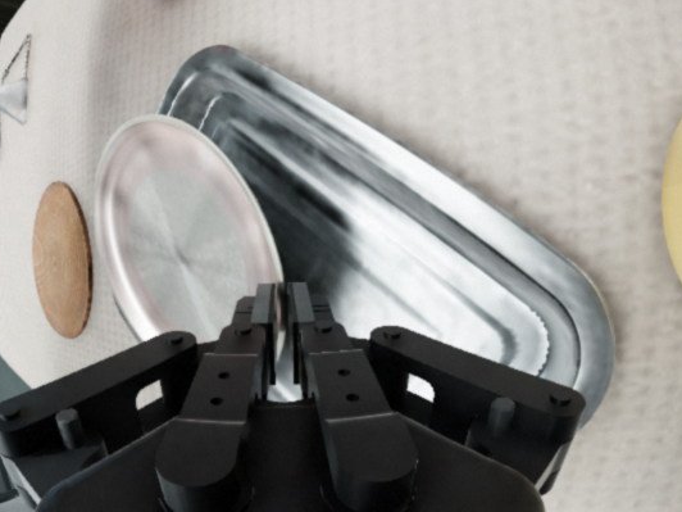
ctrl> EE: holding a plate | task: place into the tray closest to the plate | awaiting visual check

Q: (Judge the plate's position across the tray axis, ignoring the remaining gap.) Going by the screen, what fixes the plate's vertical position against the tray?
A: Bring it lower

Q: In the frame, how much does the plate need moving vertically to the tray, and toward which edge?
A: 30.8 mm, toward the bottom edge

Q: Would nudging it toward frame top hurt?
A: Yes

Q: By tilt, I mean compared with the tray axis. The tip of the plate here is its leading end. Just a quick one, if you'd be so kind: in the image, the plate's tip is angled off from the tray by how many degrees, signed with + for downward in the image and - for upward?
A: -14°

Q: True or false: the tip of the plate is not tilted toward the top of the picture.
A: False

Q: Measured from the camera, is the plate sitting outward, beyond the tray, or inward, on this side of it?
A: Outward

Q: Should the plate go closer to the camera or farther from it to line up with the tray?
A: Closer
